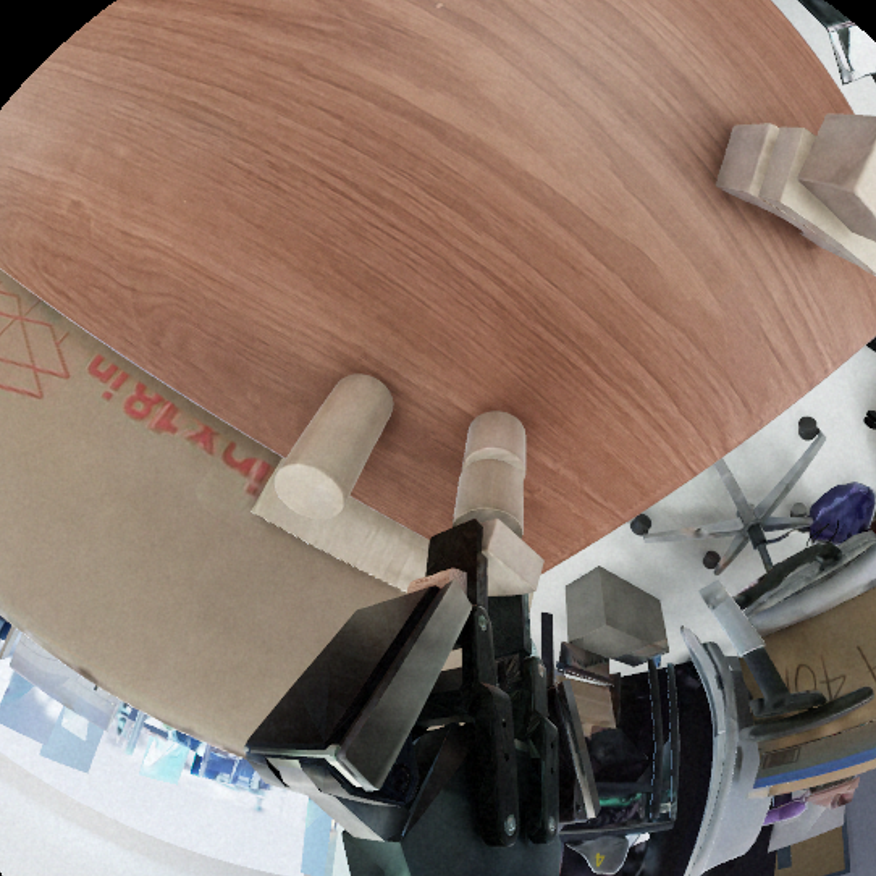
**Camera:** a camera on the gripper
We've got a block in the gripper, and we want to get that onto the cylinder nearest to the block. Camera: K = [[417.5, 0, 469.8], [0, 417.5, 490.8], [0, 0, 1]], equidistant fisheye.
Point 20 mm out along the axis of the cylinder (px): [484, 574]
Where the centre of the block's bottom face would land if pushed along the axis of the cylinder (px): [495, 535]
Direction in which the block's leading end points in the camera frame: [0.29, -0.75, 0.60]
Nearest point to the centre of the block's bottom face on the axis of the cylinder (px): [486, 545]
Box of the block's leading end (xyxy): [444, 516, 545, 571]
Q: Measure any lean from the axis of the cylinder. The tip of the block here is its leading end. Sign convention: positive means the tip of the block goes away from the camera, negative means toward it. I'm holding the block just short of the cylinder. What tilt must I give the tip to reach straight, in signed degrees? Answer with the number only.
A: 7
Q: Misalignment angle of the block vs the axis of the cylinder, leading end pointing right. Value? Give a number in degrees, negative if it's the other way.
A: 12
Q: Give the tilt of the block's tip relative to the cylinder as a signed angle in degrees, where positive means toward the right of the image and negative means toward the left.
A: +12°
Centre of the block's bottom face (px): [494, 546]
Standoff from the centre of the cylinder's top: 6.2 mm
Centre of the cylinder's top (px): [487, 533]
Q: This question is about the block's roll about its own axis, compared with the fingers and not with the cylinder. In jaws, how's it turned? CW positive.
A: -10°
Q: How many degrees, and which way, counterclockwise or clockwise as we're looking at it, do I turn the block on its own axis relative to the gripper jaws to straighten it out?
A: 10 degrees clockwise
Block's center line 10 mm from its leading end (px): [487, 568]
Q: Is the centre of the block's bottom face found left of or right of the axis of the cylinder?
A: Right
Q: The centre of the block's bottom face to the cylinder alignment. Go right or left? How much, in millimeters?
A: Left, 3.3 mm
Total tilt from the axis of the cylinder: 14°
